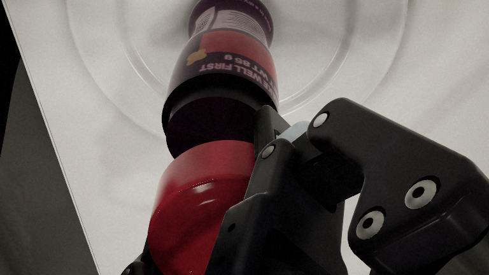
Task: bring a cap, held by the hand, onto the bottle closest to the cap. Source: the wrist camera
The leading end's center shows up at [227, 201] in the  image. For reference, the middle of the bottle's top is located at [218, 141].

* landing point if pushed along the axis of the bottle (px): [231, 146]
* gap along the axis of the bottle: 31.0 mm
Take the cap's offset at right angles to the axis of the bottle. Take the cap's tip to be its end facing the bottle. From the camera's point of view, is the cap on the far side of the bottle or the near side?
The far side
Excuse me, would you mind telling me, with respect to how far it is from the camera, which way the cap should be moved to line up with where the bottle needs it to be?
Nearer the camera
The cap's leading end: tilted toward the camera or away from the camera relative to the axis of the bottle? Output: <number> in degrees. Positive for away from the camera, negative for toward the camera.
+9
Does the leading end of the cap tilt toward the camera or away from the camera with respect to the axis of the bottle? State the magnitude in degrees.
away, 9°
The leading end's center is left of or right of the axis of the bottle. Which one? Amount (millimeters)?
right, 5.4 mm
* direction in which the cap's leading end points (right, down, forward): [-0.04, -0.48, 0.87]
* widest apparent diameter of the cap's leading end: 142 px
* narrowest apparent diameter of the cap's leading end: 115 px
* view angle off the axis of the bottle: 38°
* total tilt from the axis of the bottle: 9°
